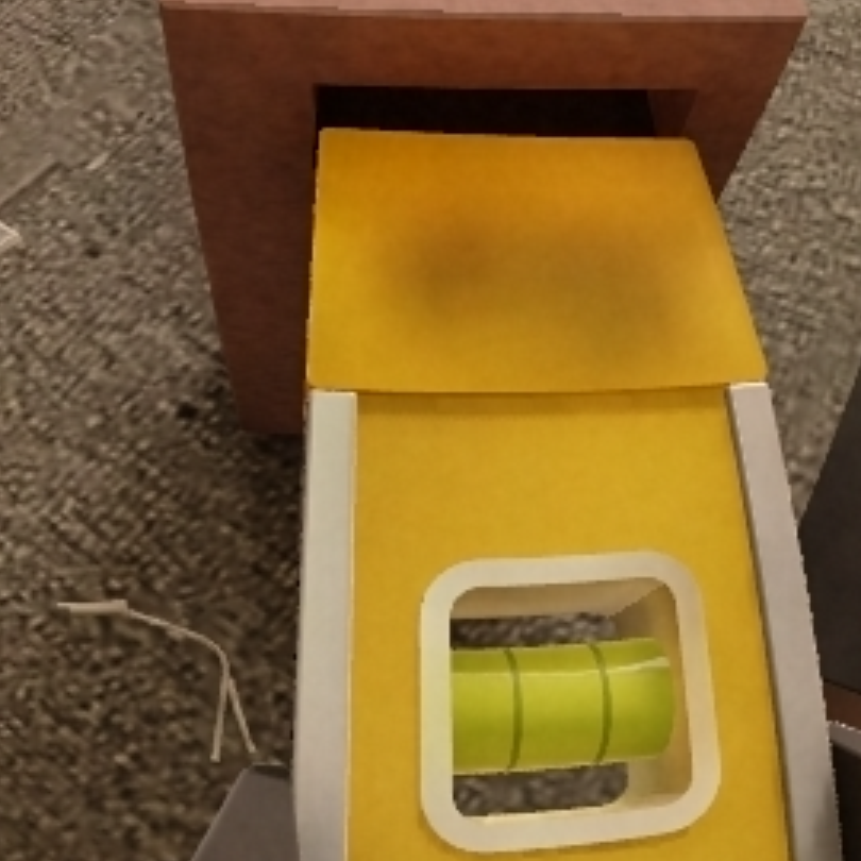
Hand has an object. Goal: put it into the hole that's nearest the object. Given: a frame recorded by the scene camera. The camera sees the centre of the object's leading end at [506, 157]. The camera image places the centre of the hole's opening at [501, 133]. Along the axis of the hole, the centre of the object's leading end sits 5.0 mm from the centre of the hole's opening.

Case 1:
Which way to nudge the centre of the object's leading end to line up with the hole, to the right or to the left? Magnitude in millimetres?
0.2 mm left
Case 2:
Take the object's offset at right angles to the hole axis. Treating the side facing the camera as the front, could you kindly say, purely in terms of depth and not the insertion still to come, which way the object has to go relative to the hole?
Toward the back
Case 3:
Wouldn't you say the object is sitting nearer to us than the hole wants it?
Yes
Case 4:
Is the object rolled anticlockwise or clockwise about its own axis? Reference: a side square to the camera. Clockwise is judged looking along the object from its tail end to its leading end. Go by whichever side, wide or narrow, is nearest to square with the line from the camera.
Clockwise
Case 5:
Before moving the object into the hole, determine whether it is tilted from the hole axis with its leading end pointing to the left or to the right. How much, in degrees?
0 degrees
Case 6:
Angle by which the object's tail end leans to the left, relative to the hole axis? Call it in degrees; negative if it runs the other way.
0
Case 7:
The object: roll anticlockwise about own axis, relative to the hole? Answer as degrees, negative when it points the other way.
-2
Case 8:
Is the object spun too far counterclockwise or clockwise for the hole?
Clockwise
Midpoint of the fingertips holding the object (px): [541, 812]
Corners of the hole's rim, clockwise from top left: [311, 83], [699, 88], [664, 172], [312, 170]
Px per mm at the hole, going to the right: 9.1
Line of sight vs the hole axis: 54 degrees
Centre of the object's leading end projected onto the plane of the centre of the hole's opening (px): [502, 119]
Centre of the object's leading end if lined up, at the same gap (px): [505, 170]
